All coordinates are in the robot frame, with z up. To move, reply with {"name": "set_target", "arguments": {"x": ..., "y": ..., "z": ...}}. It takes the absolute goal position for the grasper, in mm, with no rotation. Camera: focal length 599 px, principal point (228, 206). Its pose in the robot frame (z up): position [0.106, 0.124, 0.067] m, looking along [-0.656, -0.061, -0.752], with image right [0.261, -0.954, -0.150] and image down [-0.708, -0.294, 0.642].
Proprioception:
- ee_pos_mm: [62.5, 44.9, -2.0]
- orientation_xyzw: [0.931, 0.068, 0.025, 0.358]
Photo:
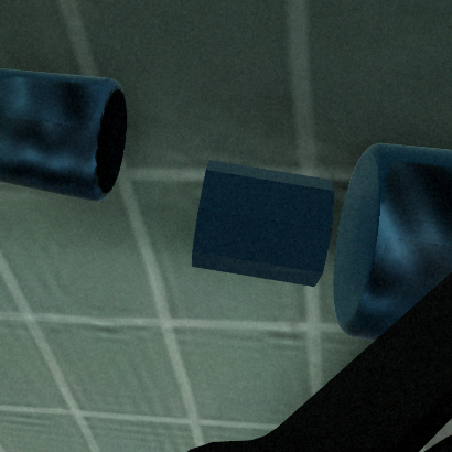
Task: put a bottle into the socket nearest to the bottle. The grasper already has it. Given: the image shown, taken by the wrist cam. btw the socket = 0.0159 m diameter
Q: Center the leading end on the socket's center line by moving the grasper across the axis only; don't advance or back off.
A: {"name": "set_target", "arguments": {"x": 62.1, "y": 45.0, "z": -15.5}}
